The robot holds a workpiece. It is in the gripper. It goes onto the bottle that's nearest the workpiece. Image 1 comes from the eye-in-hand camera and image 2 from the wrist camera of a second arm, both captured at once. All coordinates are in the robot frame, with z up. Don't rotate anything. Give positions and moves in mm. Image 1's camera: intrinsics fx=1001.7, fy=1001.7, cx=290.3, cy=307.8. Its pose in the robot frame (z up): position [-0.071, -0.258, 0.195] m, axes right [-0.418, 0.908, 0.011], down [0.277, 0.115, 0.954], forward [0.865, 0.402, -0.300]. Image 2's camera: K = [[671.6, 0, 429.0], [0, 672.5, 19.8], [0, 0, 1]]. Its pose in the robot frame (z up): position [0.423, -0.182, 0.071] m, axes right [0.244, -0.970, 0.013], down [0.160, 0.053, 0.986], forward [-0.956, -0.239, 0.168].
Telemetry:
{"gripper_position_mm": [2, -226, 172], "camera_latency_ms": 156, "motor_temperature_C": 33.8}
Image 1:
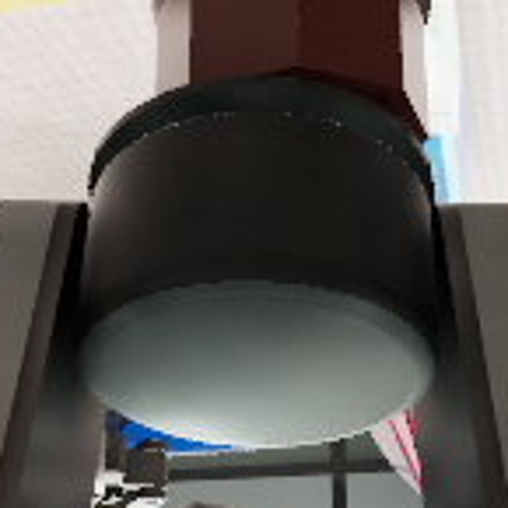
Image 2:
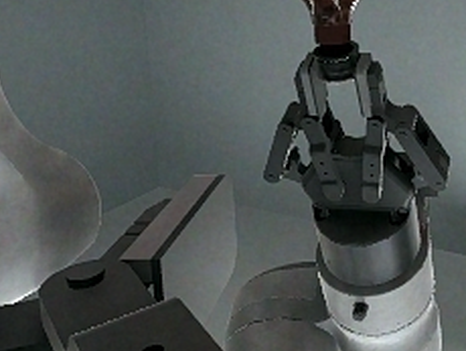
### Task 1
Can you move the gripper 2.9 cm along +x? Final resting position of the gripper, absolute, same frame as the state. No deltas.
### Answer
[31, -226, 172]
